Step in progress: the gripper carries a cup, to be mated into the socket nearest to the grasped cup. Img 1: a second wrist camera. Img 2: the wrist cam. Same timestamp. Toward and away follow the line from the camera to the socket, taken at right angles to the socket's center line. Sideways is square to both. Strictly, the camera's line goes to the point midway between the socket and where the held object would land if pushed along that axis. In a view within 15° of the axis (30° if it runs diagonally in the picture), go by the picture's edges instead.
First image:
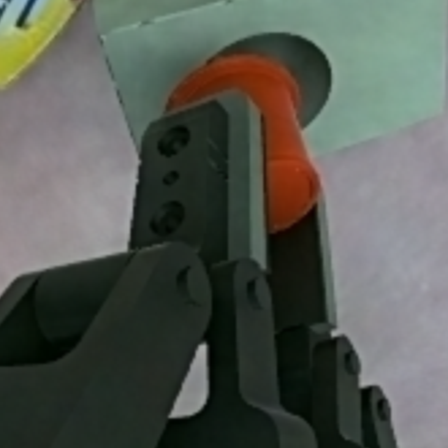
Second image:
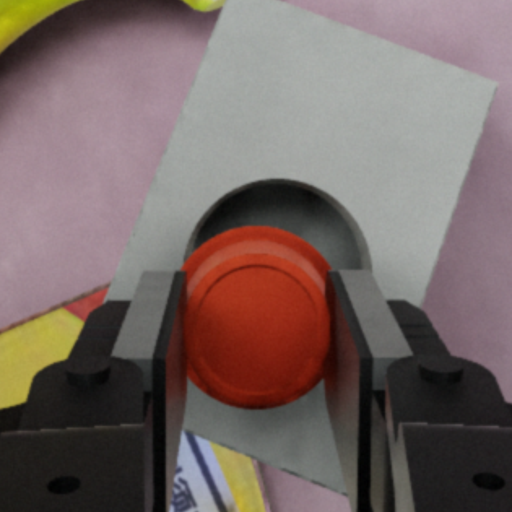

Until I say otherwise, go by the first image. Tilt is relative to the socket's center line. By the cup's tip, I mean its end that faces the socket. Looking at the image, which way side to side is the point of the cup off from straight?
Left
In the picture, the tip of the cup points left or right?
left
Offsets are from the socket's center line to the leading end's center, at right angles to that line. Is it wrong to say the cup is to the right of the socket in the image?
Yes
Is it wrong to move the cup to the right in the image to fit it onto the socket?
No
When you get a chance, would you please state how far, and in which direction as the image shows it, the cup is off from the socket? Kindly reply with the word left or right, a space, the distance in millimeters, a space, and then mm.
left 7.6 mm
